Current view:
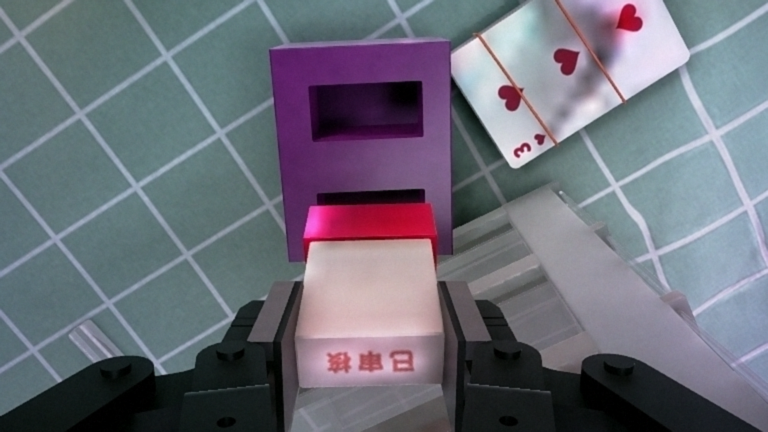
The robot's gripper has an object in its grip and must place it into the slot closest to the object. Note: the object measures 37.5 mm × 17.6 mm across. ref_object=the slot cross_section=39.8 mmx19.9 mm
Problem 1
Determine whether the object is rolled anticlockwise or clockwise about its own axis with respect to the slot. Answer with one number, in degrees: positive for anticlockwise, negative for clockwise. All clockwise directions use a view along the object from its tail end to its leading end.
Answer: -1
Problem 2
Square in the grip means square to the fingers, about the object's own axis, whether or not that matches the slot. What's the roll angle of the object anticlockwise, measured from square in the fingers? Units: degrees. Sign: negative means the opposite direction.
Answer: 2
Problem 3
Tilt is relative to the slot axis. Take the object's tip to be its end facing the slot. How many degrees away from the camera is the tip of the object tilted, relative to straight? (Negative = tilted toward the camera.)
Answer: -9°
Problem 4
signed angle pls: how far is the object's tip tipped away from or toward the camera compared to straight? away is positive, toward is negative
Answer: -9°
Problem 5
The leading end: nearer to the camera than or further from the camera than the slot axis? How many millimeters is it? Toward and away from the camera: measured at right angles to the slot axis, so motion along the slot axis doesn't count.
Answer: 7 mm nearer
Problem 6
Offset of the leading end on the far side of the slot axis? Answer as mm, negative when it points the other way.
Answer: -7
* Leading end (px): x=371, y=229
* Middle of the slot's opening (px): x=371, y=216
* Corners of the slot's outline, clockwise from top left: x=316, y=193, x=424, y=188, x=426, y=239, x=320, y=244
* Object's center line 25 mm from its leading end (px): x=371, y=270
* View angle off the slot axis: 17°
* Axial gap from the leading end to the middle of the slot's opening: 36 mm
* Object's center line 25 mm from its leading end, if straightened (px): x=370, y=257
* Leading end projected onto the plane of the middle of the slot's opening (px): x=371, y=198
